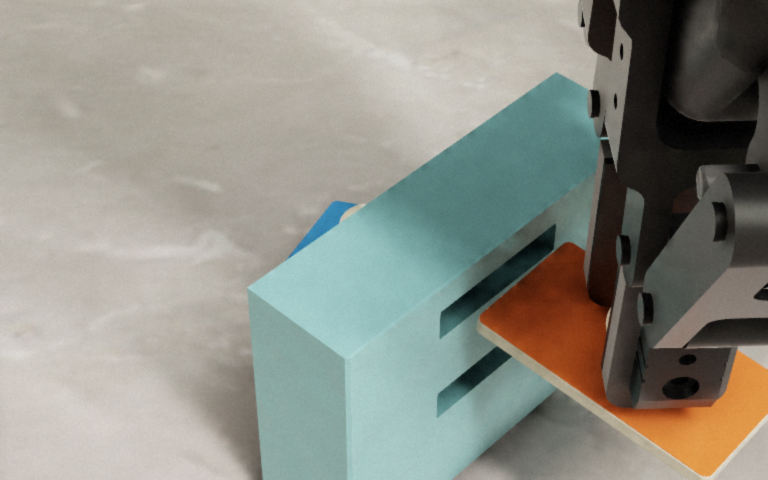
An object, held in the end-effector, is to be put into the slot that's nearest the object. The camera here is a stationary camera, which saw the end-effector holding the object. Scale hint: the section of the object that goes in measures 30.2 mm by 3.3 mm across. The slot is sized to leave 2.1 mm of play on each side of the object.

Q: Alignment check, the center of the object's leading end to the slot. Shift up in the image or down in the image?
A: Down
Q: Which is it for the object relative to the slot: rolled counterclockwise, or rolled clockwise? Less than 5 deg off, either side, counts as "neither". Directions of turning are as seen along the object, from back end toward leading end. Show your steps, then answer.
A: Across its leading end, its midline runs from (473, 323) to (566, 244)
Matched to the slot, that would run from (473, 325) to (566, 242)
So it's rolled about 2° clockwise
Answer: neither
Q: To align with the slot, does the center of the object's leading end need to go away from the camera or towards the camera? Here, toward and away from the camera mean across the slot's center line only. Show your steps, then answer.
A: Leading end at (521, 283), slot at (499, 280)
Gap along the axis ≈ 2.9 mm
Pushed straight in, it lands at (509, 275)
Its miss has a component of 6.8 px away from the camera
Scale that way ≈ 2.2 px/mm
Offset = 6.8 / 2.2 = 3.1 mm
Answer: Towards
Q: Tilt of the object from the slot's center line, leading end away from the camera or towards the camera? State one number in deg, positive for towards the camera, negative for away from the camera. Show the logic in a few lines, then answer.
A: Leading end at (521, 283)
50 mm back along its center line: (735, 427)
If it were straight, that would be at (732, 419)
The difference has a component of 8.2 px away from the camera
At about 1.56 px/mm, that's 8.2 / 1.56 = 5.3 mm
Its back end leans asin(5.3 / 50) = 6° that way, so its leading end points towards the camera
Answer: 6
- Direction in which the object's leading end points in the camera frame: [-0.75, -0.52, 0.40]
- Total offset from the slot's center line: 3.6 mm
